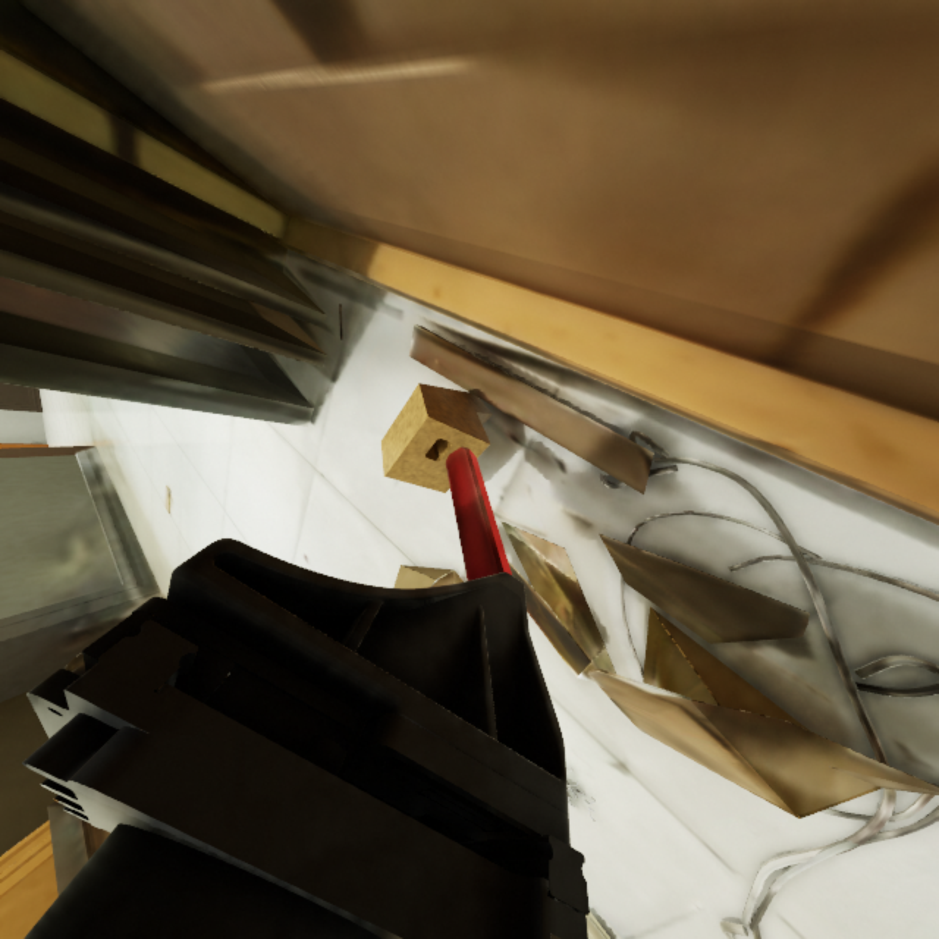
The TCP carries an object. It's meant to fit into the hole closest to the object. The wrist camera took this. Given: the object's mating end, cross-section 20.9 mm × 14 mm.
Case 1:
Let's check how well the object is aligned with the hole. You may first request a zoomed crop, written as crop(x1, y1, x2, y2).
crop(380, 360, 550, 530)
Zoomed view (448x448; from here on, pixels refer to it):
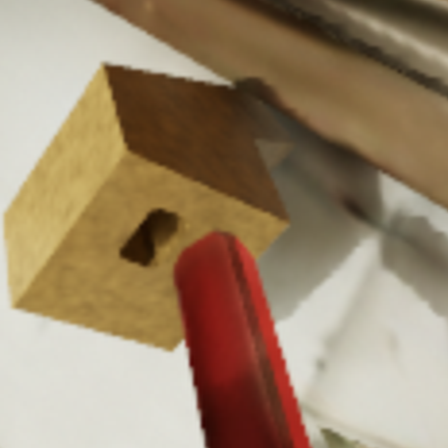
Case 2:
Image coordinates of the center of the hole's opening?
(155, 239)
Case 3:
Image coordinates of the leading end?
(209, 250)
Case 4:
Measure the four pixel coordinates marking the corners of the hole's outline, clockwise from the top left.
(154, 205), (196, 222), (156, 270), (115, 256)
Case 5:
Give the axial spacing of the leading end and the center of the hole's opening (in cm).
1.6 cm
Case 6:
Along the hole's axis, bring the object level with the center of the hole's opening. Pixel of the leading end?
(197, 213)
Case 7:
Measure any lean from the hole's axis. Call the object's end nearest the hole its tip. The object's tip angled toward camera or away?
away
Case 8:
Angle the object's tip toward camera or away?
toward
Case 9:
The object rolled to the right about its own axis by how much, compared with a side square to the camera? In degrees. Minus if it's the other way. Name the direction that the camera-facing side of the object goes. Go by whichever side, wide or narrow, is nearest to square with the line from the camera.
-24
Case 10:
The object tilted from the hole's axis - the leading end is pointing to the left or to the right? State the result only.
right
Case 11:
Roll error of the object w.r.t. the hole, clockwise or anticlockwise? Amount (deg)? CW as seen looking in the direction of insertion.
clockwise, 20°
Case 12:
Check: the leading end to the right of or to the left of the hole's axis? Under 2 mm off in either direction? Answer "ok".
right
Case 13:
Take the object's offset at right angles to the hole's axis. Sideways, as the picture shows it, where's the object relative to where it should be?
Too far right
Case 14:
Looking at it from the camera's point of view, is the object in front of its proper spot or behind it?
front
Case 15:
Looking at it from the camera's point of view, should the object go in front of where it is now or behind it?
behind
